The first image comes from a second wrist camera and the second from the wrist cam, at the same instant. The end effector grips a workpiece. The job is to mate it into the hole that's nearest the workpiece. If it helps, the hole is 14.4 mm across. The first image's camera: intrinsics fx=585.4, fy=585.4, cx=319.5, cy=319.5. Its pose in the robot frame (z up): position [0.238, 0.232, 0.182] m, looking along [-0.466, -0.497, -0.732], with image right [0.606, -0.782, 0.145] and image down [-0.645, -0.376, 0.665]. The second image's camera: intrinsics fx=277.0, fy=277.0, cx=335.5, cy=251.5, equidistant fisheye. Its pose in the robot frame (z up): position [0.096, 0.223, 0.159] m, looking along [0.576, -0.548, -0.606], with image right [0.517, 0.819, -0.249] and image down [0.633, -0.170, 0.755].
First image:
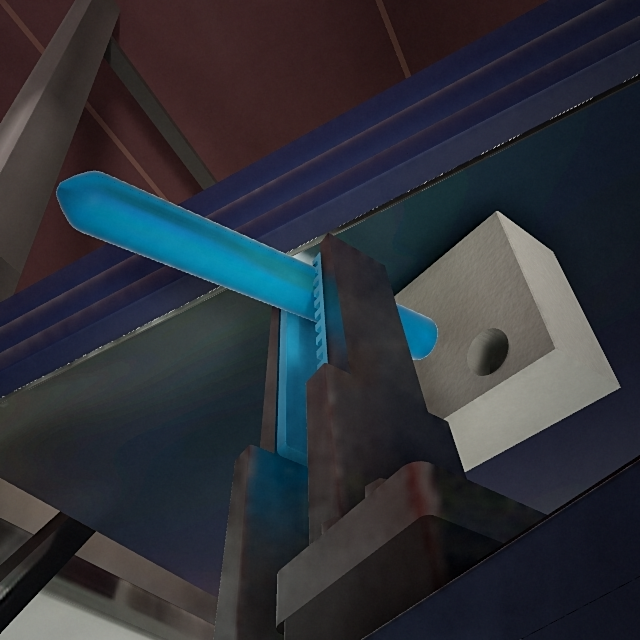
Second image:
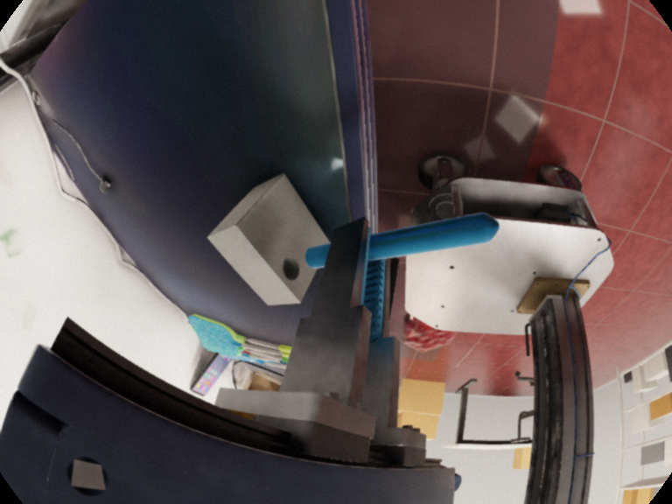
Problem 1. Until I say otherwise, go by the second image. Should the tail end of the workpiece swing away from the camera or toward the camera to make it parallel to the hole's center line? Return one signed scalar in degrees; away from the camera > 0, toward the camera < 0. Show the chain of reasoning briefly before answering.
Leading end at [312, 257]
50 mm back along its center line: [395, 243]
If it were straight, that would be at [398, 240]
The difference has a component of 2.8 px toward the camera
At about 0.78 px/mm, that's 2.8 / 0.78 = 3.6 mm
Its tail end leans asin(3.6 / 50) = 4° that way, so its leading end points away from the camera
Final answer: 4

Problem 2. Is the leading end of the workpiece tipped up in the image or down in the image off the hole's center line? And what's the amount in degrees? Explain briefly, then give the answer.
Leading end at [312, 257]
50 mm back along its center line: [395, 243]
If it were straight, that would be at [398, 240]
The difference has a component of 2.7 px down in the image
At about 2.24 px/mm, that's 2.7 / 2.24 = 1.2 mm
Its tail end leans asin(1.2 / 50) = 1° that way, so its leading end points up in the image
Final answer: 1° up

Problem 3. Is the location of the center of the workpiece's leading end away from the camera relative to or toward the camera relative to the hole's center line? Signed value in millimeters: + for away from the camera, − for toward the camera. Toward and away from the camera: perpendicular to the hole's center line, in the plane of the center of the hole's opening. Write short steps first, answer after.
The second image: leading end at [312, 257], hole at [291, 268]
The first image: leading end at [421, 338], hole at [487, 351]
Let g be the gap along the axis, d the offset away from the second image's camera, and s the offset downward in the second image
s ≈ -3.7 mm
In the second image it looks 12.5 mm out along the axis: 0.73 g + 0.68 d + 0.01 s = 12.5
In the first image it looks 5.4 mm across the axis (down is positive): -0.95 d - 0.32 s = 5.4
Solving: g = 21.3 mm, d = -4.4 mm
Final answer: -4.4

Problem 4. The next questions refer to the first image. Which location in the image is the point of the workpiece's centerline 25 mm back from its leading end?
[350, 309]

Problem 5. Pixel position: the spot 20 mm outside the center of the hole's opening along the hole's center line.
[439, 325]

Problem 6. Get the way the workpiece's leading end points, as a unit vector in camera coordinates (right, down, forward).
[0.79, 0.31, 0.53]

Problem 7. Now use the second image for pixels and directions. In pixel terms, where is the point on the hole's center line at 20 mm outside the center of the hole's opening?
[317, 263]

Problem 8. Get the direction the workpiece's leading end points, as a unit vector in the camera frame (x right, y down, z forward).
[-0.78, 0.14, 0.61]

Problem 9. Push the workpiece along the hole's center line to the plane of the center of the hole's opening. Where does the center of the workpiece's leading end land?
[285, 263]

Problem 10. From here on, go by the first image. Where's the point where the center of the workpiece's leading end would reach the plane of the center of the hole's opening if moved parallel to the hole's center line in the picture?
[473, 365]

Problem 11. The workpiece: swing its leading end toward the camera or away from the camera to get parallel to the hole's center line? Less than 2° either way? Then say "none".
Toward

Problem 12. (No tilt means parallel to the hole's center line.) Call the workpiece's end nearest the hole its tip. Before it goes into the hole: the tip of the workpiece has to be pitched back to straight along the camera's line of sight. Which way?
Toward the lens
